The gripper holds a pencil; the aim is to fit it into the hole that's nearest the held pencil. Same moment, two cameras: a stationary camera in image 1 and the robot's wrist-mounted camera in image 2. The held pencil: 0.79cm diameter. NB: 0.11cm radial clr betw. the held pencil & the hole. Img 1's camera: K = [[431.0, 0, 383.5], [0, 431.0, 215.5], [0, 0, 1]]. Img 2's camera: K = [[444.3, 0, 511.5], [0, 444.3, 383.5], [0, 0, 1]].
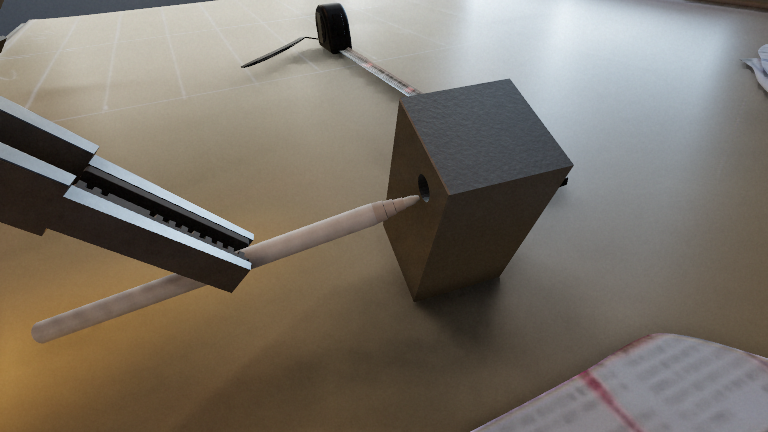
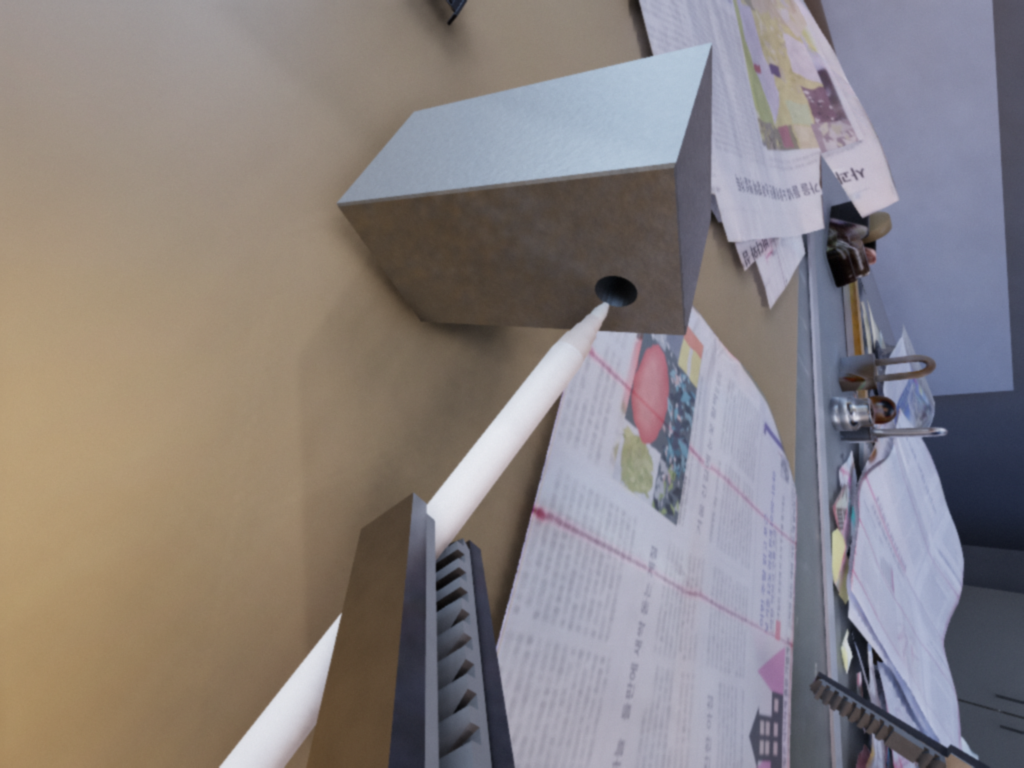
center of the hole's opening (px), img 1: (423,188)
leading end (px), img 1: (419,197)
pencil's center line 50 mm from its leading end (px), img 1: (287,244)
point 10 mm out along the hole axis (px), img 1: (397,194)
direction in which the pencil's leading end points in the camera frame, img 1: [0.94, -0.34, -0.02]
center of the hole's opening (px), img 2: (615,291)
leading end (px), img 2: (606,303)
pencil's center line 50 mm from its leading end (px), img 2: (481,468)
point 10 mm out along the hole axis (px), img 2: (605,323)
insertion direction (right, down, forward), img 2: [0.35, -0.81, 0.46]
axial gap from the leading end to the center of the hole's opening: 1.9 mm
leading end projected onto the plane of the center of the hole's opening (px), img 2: (608,298)
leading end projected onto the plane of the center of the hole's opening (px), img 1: (425,196)
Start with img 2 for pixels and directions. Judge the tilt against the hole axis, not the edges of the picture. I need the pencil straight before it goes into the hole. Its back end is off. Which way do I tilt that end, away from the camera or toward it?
Toward the camera.
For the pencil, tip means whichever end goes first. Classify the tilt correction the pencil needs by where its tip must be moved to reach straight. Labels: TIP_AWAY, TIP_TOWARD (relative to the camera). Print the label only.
TIP_AWAY
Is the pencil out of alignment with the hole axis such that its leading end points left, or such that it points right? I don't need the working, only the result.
right
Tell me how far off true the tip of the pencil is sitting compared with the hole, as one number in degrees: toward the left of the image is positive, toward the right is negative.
-15°
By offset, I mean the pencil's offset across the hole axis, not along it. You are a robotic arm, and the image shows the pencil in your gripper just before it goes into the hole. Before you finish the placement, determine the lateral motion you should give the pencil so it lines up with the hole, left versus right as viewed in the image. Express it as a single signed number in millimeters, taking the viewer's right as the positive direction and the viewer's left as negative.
+1.1 mm
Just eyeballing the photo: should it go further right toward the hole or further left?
It should go further right.
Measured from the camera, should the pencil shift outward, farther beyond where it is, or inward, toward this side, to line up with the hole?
Inward
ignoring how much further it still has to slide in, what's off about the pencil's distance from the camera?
it's too far
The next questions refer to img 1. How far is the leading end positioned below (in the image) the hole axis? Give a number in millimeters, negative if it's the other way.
+2.9
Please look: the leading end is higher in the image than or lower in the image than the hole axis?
lower
